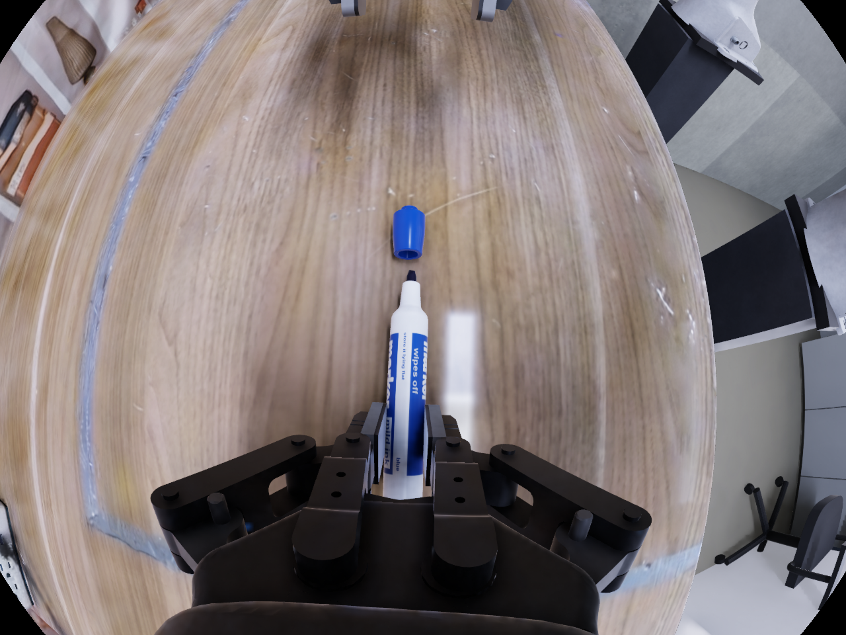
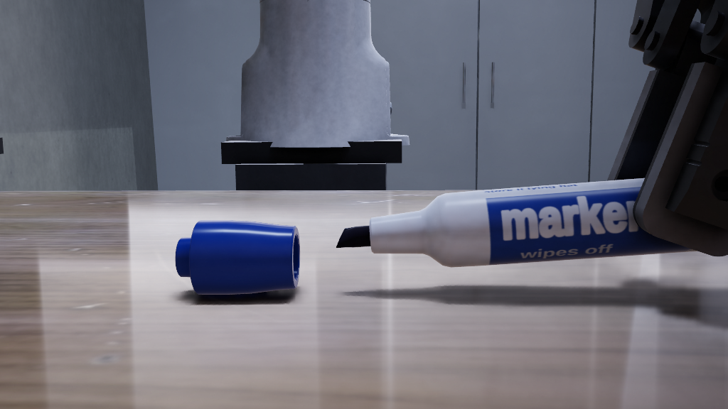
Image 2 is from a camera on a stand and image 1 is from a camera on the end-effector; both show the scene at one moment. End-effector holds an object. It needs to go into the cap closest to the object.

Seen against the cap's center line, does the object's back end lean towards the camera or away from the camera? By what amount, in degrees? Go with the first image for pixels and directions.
4° towards
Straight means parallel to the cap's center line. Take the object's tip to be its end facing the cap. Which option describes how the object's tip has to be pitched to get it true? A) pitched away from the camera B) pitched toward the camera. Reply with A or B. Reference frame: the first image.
B
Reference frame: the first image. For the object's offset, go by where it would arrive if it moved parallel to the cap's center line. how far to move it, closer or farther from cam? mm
farther, 3 mm
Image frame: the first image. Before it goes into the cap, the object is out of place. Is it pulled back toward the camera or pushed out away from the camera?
Pulled back
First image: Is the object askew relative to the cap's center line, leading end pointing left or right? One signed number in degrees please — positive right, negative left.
1
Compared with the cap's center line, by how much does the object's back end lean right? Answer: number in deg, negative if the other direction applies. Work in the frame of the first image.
-1
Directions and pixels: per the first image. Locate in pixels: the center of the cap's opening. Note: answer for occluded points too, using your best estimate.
(408, 254)
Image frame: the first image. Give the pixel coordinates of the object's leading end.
(411, 268)
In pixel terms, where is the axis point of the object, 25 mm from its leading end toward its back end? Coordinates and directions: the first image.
(408, 315)
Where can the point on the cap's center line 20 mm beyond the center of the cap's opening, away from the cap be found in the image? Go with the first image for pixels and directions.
(407, 290)
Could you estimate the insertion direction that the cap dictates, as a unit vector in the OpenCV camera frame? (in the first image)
[0.01, -0.98, 0.22]
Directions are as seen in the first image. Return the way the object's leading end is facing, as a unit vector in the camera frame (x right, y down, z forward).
[0.03, -0.96, 0.29]
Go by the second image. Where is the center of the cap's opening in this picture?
(296, 257)
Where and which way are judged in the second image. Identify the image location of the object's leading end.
(335, 241)
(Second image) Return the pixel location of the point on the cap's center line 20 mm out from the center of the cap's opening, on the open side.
(378, 257)
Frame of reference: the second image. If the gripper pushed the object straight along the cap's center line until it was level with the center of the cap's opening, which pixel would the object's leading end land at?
(296, 241)
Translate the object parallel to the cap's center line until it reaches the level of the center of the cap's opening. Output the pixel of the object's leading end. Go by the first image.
(411, 252)
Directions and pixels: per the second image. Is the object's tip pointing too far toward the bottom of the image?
Yes
